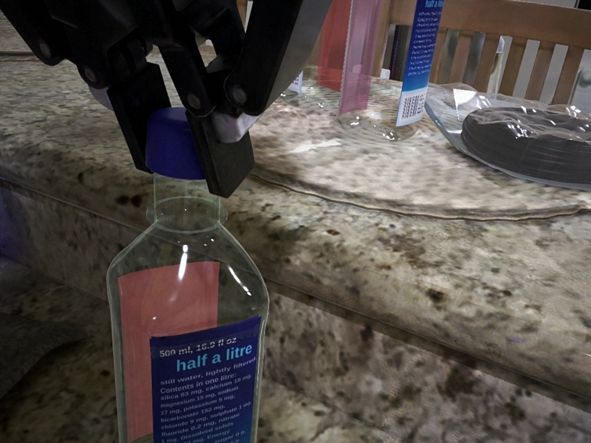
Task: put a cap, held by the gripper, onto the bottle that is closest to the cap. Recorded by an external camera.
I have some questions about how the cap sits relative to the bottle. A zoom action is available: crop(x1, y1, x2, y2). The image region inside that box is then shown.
crop(120, 100, 260, 240)
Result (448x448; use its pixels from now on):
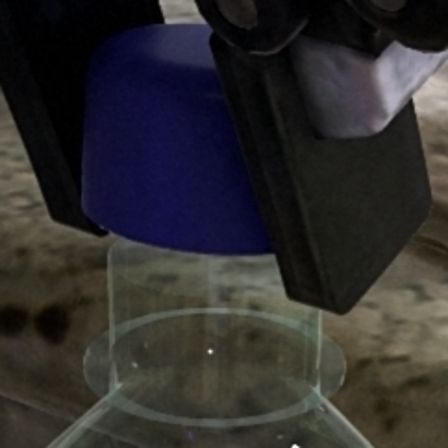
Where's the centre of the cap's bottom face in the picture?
(217, 212)
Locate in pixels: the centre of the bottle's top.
(216, 256)
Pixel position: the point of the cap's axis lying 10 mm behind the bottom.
(221, 131)
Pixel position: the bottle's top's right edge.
(324, 258)
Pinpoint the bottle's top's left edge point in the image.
(106, 254)
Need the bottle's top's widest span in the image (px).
216
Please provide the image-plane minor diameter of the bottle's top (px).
80
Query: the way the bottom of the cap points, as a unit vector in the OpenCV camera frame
[-0.12, 0.91, 0.39]
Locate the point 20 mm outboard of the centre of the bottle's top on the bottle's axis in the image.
(217, 95)
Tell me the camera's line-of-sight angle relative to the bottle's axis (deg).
68
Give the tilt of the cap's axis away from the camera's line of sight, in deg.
72
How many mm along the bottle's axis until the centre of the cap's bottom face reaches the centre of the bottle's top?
5.4 mm
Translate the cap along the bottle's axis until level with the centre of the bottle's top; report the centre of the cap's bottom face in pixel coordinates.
(217, 255)
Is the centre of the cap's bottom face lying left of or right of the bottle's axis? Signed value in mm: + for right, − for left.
0.1
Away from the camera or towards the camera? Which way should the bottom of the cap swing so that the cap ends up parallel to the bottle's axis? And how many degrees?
3° away
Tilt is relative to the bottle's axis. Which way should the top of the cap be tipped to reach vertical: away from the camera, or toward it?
toward
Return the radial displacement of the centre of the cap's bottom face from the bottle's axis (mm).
0.3
